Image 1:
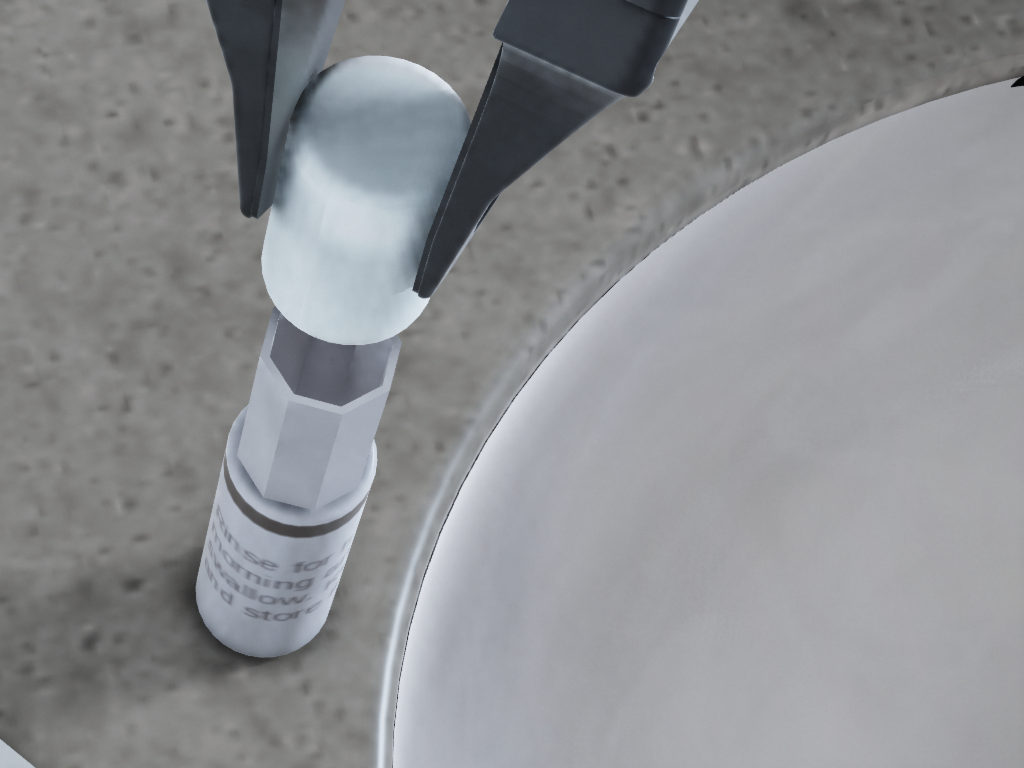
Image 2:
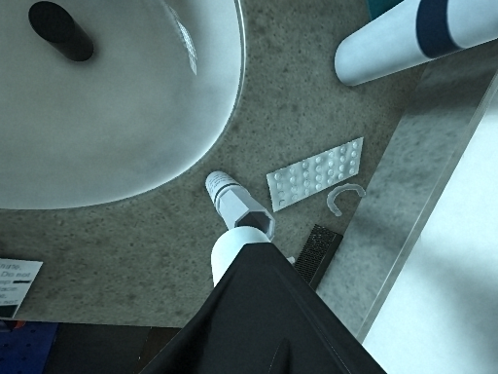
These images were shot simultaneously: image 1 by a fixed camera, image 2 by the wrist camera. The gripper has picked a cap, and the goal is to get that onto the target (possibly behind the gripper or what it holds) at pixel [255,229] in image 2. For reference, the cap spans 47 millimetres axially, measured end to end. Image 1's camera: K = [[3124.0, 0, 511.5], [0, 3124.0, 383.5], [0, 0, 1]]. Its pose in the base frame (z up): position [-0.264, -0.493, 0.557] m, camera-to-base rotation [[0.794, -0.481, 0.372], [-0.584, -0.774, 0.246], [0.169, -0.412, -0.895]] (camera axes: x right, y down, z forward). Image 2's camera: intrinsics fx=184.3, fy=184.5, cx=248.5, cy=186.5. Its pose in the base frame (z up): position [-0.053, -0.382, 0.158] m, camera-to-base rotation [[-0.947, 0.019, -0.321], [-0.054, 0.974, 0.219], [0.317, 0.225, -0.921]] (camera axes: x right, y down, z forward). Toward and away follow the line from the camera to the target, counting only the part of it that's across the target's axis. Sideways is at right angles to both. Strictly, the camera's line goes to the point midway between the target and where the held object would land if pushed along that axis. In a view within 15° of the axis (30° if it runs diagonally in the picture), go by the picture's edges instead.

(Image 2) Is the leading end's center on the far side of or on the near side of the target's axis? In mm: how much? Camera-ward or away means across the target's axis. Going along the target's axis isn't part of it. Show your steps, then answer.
Image 2: leading end at (240, 251), target at (255, 229)
Image 1: leading end at (346, 274), target at (331, 349)
Let g be the gap along the axis, d the offset away from image 2's camera, and s the offset to the right in image 2
s ≈ -12.1 mm
In image 2 it looks 3.7 mm out along the axis: 0.55 g + 0.83 d + 0.09 s = 3.7
In image 1 it looks -0.9 mm across the axis (right is positive): -0.99 d - 0.16 s = -0.9
Solving: g = 4.4 mm, d = 2.9 mm
So: far side, 2.9 mm

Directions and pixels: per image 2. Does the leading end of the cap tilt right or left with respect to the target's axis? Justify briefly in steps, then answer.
Leading end at (240, 251)
10 mm back along its center line: (245, 264)
If it were straight, that would be at (247, 263)
The difference has a component of 1.5 px left
At about 2.26 px/mm, that's 1.5 / 2.26 = 0.7 mm
Its tail end leans asin(0.7 / 10) = 4° that way, so its leading end points right
So: right

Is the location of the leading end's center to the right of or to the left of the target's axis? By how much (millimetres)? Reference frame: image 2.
left, 12.1 mm

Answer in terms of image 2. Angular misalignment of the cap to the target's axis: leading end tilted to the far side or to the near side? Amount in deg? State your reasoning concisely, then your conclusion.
Leading end at (240, 251)
10 mm back along its center line: (245, 264)
If it were straight, that would be at (247, 263)
The difference has a component of 0.3 px to the far side
At about 1.79 px/mm, that's 0.3 / 1.79 = 0.2 mm
Its tail end leans asin(0.2 / 10) = 1° that way, so its leading end points to the near side
So: near side, 1 degree
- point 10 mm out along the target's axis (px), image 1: (338, 324)
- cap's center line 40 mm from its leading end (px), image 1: (379, 149)
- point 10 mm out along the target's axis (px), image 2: (262, 238)
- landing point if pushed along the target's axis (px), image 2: (238, 246)
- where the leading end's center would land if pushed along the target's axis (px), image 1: (343, 286)

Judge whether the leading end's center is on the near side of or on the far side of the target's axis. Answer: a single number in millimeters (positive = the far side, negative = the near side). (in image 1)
+12.4

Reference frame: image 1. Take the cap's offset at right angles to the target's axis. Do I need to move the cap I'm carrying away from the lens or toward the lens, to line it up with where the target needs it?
I need to move it toward the lens.

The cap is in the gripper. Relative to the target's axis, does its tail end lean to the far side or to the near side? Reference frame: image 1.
far side

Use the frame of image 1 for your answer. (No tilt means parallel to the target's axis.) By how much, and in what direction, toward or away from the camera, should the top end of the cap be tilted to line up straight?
4° toward the camera
